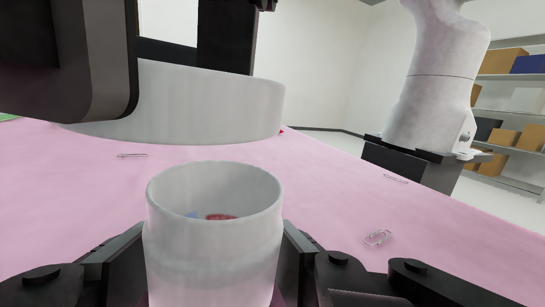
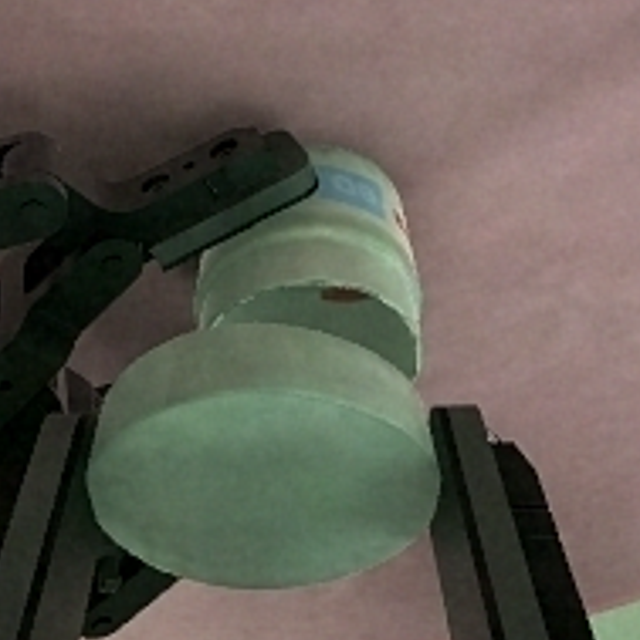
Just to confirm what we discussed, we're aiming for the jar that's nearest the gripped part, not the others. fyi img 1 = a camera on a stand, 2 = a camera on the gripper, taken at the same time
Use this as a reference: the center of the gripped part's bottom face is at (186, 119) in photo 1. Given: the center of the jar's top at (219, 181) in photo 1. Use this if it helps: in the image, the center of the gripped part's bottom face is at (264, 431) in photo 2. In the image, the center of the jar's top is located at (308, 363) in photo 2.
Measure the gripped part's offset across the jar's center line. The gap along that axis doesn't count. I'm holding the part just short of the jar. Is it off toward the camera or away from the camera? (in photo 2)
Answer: It's off toward the camera.
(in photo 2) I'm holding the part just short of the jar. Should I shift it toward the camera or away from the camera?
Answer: I should shift it away from the camera.
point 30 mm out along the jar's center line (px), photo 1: (224, 93)
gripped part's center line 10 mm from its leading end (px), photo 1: (186, 83)
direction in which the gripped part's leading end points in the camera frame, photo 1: [-0.14, 0.95, 0.28]
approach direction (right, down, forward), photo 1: [-0.13, 0.95, 0.29]
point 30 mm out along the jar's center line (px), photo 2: (311, 504)
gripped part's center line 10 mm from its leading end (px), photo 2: (263, 485)
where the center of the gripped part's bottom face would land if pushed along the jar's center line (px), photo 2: (267, 336)
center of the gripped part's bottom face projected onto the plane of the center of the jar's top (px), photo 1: (186, 186)
